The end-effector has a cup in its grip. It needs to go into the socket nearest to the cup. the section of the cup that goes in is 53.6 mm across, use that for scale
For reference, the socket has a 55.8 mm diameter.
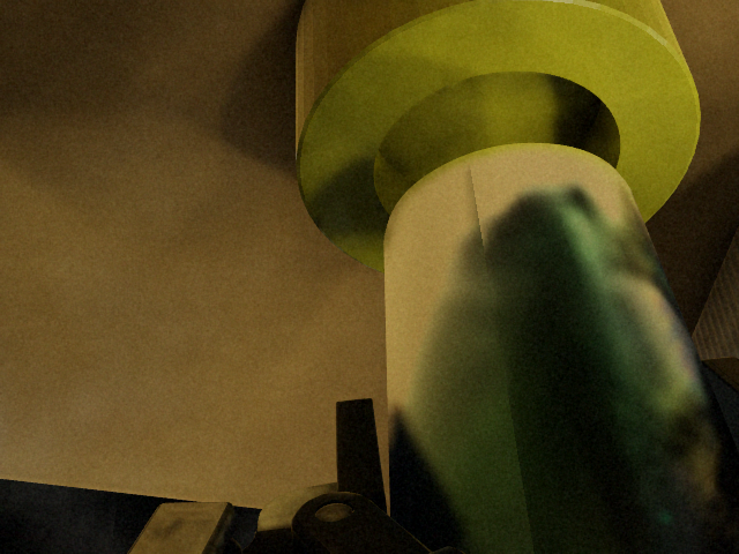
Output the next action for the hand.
Tilt the cup's tail end 4.1° closer to the camera, pivoting on its leading end. Move the cup 5.0 mm farther from the camera. Then slide it straight in.
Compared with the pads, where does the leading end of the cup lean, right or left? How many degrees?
1.3° right
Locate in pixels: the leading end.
(504, 216)
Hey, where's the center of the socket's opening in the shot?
(496, 168)
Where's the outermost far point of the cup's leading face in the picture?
(516, 277)
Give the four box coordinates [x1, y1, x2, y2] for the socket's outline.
[373, 70, 620, 247]
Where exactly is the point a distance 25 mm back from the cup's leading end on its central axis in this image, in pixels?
(525, 318)
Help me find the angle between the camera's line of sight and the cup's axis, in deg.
53.6
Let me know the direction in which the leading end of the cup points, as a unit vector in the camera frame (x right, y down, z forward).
[-0.08, -0.83, 0.56]
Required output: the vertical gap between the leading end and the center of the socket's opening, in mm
18.8
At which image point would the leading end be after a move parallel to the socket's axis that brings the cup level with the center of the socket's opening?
(492, 153)
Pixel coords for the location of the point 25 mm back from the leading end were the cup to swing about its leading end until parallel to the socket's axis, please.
(523, 313)
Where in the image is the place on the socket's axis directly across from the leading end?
(508, 231)
